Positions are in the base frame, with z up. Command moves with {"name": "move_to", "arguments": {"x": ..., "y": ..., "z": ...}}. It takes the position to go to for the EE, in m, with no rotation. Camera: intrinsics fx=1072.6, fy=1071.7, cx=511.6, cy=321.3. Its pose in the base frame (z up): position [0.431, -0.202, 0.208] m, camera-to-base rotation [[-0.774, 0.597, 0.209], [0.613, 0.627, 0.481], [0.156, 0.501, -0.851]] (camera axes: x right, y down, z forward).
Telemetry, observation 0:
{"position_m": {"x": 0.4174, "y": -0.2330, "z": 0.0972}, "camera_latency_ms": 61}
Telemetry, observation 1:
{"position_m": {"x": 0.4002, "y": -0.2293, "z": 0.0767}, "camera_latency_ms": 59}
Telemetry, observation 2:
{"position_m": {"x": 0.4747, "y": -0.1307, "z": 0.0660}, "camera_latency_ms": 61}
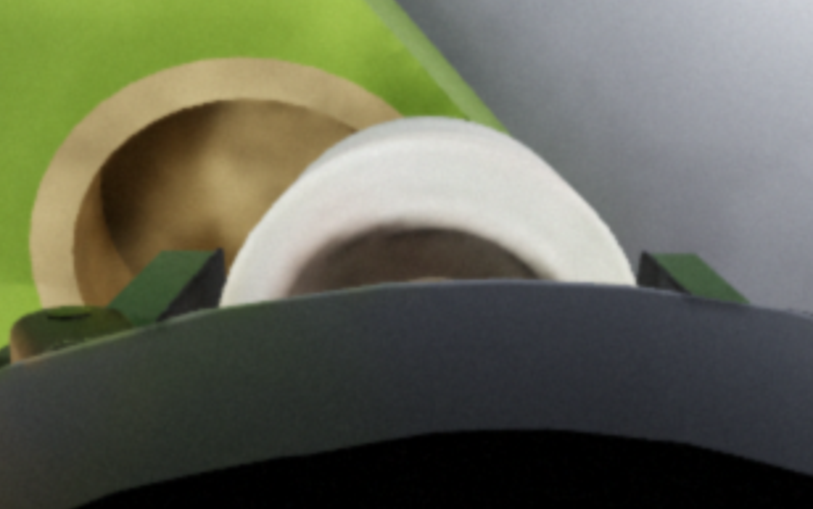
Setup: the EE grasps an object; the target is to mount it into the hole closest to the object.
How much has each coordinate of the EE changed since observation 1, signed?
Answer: {"x": 0.0745, "y": 0.0986, "z": -0.0107}
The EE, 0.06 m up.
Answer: {"name": "move_to", "arguments": {"x": 0.4747, "y": -0.1307, "z": 0.1260}}
